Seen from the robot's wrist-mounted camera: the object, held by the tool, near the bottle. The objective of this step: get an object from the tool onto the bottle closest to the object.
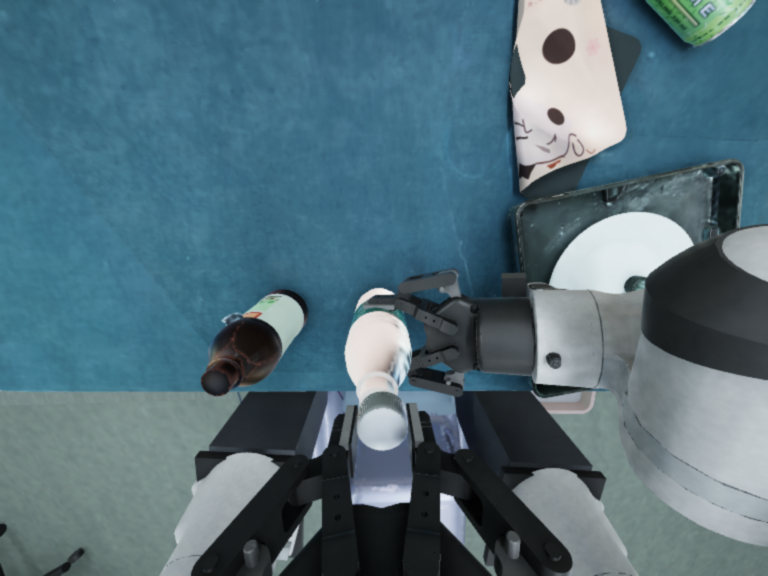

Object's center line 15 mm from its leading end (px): (382, 427)
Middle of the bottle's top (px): (376, 403)
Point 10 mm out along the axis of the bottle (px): (376, 412)
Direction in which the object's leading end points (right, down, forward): [-0.01, -0.23, 0.97]
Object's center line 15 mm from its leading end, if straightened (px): (382, 427)
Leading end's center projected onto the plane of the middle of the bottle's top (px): (382, 402)
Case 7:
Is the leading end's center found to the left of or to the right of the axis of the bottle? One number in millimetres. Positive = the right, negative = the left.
3.9
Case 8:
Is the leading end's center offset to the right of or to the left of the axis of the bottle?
Right
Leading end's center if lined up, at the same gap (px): (376, 412)
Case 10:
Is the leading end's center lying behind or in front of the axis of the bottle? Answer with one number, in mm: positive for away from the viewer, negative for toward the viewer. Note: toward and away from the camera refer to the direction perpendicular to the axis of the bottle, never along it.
-0.4
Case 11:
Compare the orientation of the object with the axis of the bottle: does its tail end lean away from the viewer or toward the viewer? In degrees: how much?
Toward, 1.1°
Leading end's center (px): (382, 412)
